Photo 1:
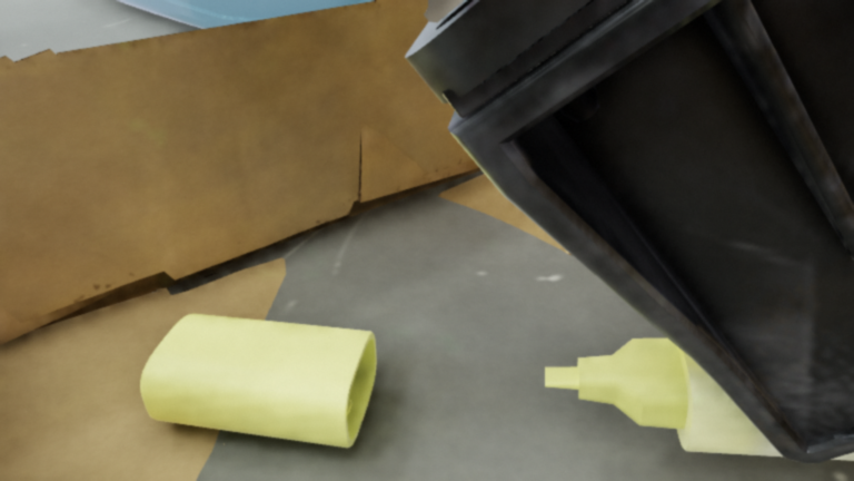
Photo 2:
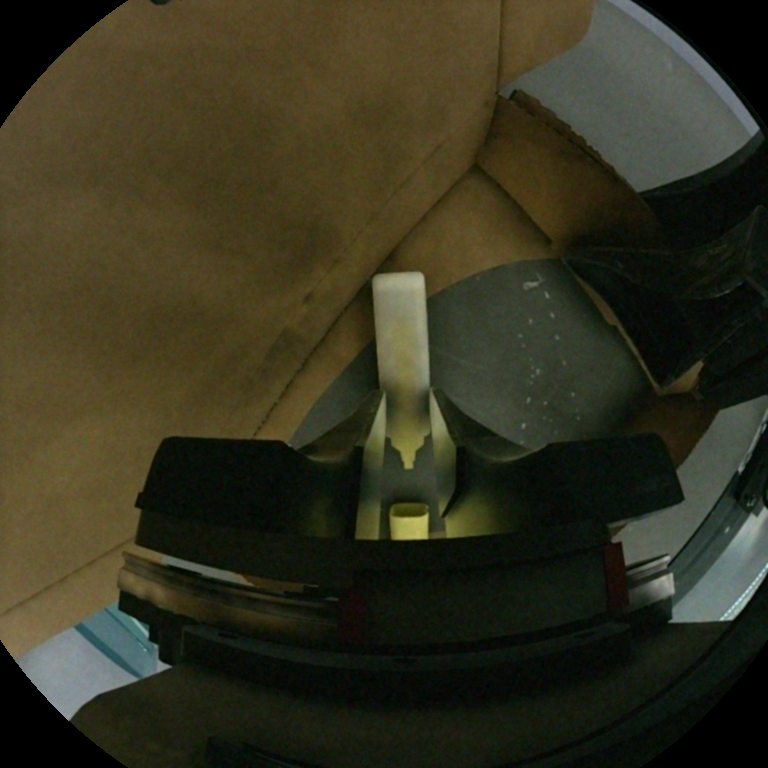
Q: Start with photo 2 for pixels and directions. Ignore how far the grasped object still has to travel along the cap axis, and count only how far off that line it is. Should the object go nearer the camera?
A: No
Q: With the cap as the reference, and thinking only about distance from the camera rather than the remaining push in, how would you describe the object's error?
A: Closer to the camera than the target
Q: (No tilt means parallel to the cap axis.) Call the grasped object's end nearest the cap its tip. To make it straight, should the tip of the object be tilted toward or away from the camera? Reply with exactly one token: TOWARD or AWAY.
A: TOWARD
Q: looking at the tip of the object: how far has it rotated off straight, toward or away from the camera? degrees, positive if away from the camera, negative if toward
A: +5°
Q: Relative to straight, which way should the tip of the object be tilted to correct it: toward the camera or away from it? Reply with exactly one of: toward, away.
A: toward
